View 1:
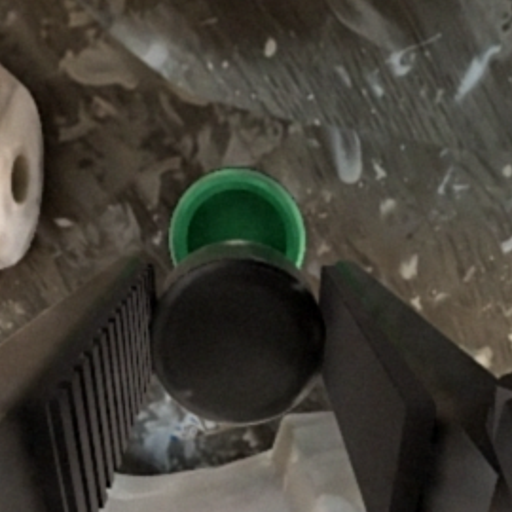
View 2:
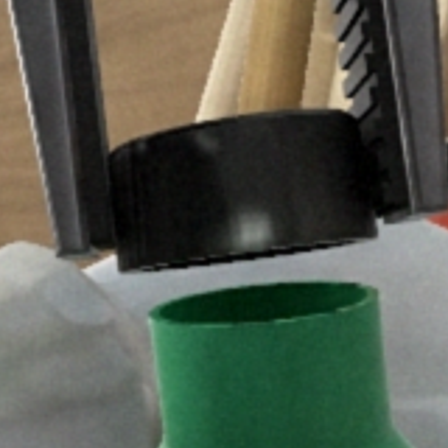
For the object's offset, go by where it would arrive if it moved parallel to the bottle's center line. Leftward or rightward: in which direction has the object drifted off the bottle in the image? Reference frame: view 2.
Leftward
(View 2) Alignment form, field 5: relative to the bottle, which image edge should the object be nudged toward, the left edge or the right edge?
Right edge
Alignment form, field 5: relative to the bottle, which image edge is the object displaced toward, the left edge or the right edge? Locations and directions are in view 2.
Left edge
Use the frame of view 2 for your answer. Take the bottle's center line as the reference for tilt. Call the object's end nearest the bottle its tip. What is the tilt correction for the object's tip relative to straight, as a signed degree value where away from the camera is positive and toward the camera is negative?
+10°
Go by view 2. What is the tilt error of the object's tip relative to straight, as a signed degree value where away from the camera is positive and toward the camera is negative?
-10°
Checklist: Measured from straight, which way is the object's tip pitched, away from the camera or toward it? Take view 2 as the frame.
The tip is pitched 10° toward the camera.
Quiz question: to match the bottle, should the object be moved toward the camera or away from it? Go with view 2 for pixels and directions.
Toward it
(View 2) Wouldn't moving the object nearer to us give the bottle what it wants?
Yes
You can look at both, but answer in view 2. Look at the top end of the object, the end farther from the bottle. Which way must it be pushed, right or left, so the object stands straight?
Right
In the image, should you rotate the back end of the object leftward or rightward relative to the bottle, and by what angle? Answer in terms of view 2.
Rightward, 2°
